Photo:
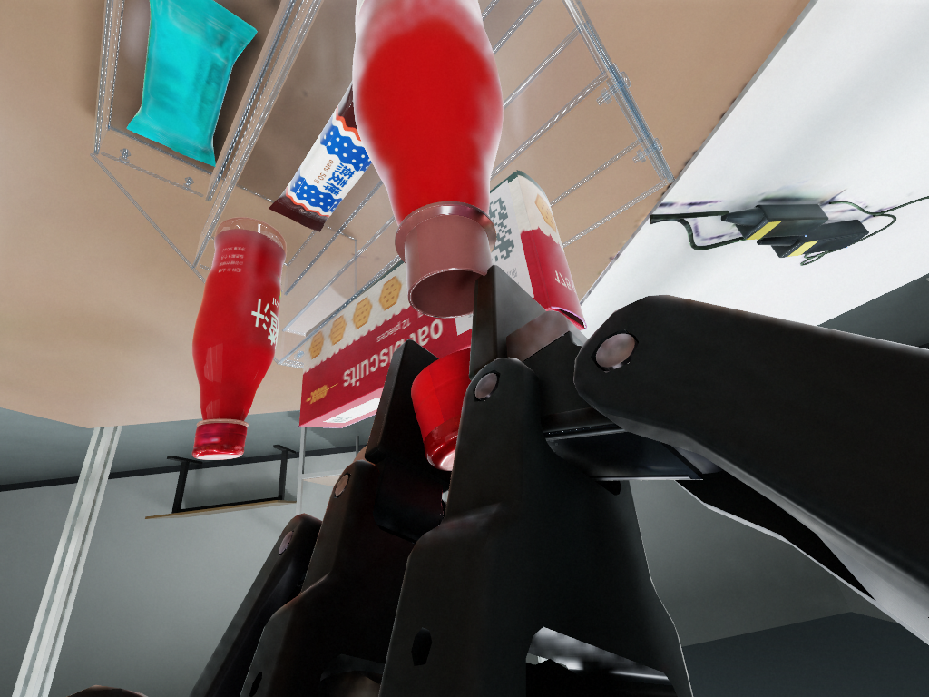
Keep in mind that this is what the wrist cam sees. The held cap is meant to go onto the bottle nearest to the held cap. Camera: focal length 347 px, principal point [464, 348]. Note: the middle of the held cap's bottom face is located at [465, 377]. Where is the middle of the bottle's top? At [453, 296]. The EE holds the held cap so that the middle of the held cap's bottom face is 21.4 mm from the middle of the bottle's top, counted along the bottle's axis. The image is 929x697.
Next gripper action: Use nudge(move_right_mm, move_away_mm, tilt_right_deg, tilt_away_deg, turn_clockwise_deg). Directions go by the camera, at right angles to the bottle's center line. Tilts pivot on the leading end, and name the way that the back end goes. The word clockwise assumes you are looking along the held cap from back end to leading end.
nudge(-0.6, -4.1, -10, 7, 0)
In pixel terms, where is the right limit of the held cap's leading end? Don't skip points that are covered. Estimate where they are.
[519, 362]
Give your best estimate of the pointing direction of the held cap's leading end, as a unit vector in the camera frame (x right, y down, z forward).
[-0.28, -0.82, 0.50]
